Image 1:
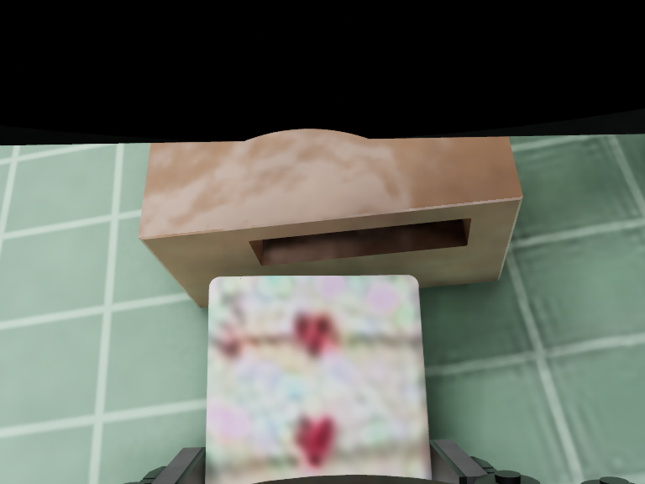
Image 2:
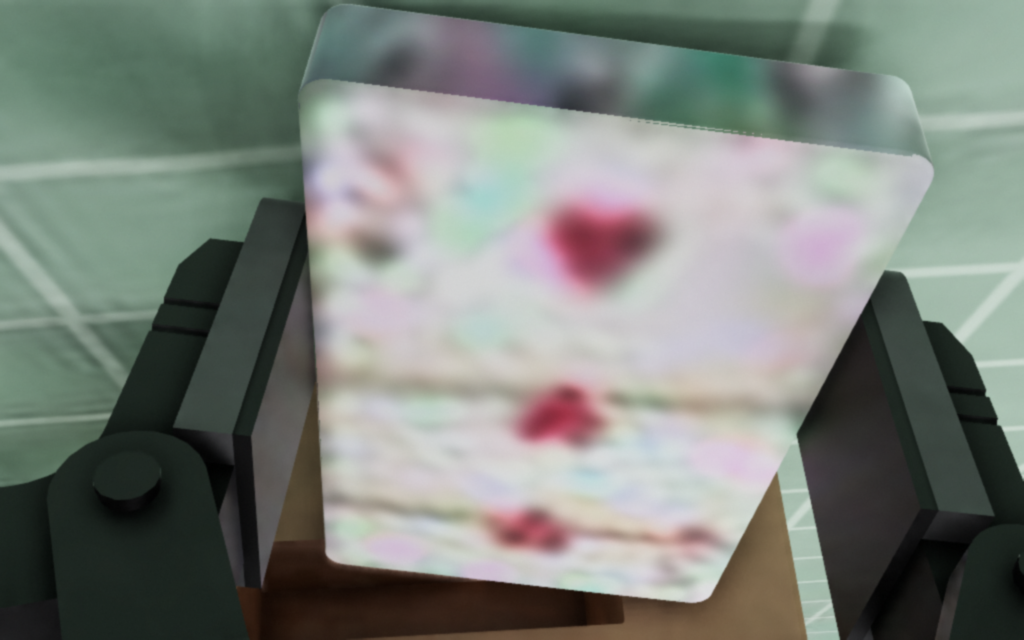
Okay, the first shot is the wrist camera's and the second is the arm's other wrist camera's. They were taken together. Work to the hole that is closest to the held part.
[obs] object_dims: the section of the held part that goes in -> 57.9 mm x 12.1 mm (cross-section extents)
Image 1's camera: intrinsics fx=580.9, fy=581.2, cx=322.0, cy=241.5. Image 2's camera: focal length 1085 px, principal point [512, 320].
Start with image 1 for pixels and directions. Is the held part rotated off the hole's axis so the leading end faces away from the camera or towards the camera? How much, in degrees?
Towards, 15°
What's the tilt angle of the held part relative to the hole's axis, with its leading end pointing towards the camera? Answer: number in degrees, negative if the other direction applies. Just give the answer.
15
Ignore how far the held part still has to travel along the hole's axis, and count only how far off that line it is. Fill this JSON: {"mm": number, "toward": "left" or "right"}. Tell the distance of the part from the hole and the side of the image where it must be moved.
{"mm": 13.9, "toward": "right"}
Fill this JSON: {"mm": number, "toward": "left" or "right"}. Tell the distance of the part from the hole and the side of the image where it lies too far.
{"mm": 13.9, "toward": "left"}
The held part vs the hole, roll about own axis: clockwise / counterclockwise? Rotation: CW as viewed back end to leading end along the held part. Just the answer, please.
Clockwise
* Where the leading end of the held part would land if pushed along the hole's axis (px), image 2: [516, 562]
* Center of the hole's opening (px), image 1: [360, 243]
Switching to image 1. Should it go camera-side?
Yes.
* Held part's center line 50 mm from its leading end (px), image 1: [317, 464]
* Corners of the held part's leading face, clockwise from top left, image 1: [210, 276], [415, 272], [408, 280], [217, 284]
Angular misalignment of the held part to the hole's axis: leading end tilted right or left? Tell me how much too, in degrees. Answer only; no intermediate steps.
Right, 1°
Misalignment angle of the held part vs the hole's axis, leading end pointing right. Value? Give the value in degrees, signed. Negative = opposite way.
1
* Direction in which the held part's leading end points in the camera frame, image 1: [-0.03, -0.97, 0.24]
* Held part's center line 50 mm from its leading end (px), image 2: [568, 345]
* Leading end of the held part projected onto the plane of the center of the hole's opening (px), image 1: [312, 252]
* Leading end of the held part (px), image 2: [520, 549]
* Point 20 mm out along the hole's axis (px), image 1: [365, 308]
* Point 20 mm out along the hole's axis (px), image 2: [429, 553]
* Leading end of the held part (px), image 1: [313, 278]
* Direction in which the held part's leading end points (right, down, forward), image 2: [-0.11, 0.65, 0.75]
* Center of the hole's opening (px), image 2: [428, 583]
